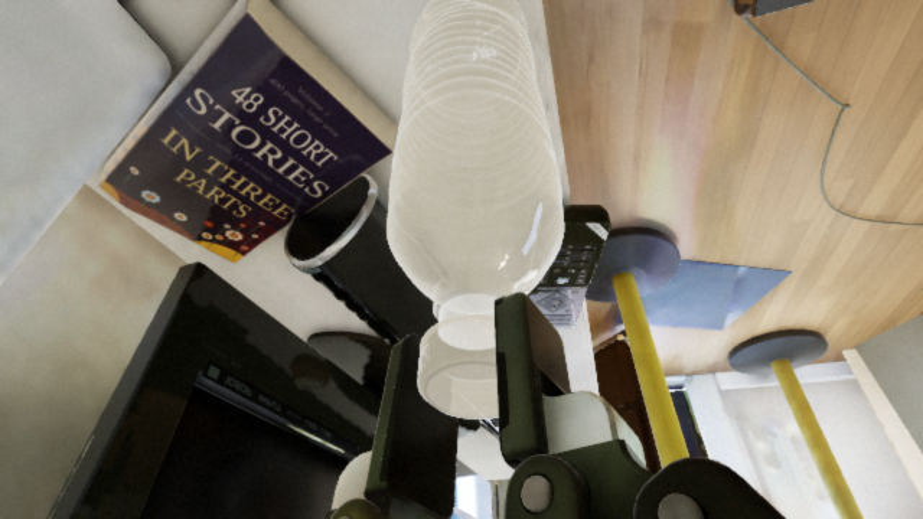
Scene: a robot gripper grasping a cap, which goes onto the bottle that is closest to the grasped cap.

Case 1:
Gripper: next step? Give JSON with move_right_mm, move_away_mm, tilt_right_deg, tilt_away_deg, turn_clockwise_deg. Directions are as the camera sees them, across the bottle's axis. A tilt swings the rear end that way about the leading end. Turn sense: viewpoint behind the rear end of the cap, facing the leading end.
{"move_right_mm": -0.2, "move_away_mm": 14.2, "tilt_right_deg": 1, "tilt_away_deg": 9, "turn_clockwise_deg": 0}
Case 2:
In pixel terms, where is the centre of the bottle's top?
(475, 333)
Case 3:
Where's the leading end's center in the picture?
(476, 351)
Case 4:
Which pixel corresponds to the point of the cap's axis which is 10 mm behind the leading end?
(475, 386)
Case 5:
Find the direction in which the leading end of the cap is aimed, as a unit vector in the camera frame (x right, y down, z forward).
[0.04, -0.66, 0.75]
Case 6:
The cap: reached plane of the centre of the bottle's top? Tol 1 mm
no
